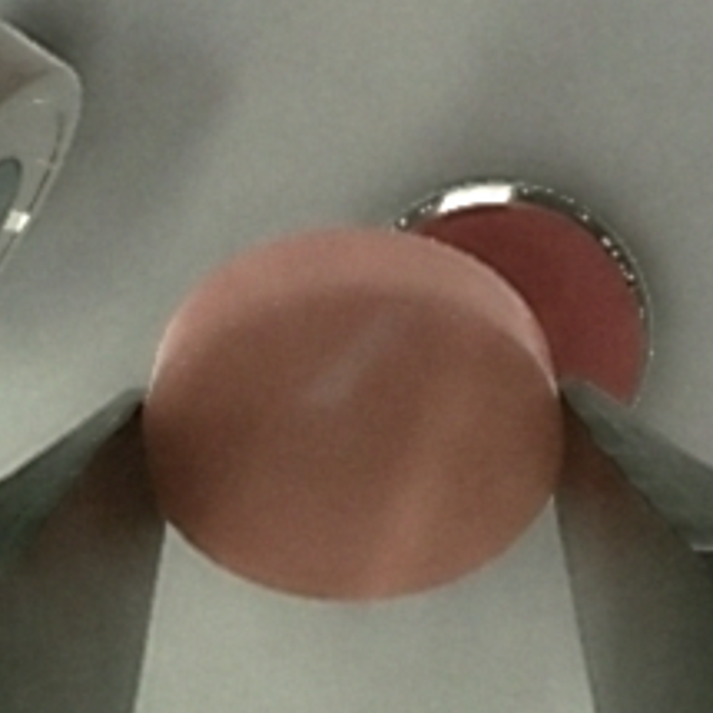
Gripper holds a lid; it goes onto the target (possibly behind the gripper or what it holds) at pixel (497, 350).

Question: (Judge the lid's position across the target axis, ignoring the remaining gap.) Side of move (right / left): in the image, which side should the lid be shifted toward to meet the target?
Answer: Right
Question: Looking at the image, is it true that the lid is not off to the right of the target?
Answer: Yes
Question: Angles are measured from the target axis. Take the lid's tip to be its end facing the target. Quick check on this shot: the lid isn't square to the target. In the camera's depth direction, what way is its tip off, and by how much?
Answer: Toward the camera, 21.1°
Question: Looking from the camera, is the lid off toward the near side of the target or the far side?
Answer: Near side
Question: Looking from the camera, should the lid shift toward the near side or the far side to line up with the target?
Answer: Far side
